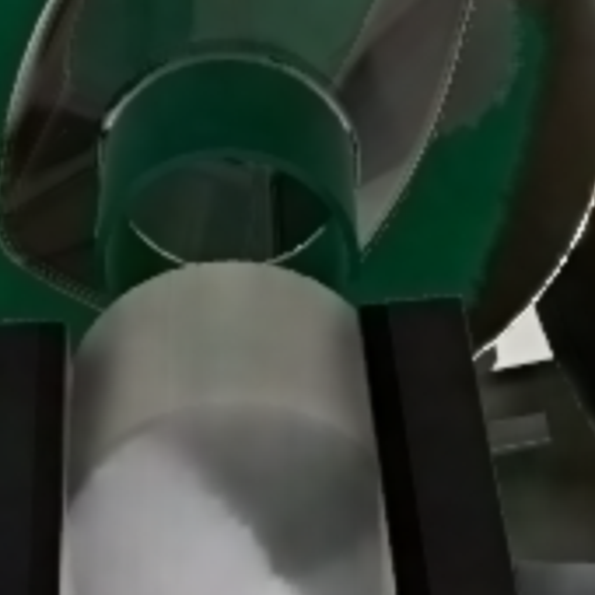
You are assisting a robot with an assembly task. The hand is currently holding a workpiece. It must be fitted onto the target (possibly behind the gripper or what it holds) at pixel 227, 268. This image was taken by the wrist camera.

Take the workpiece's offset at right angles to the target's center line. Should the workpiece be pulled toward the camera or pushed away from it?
pulled
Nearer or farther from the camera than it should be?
farther
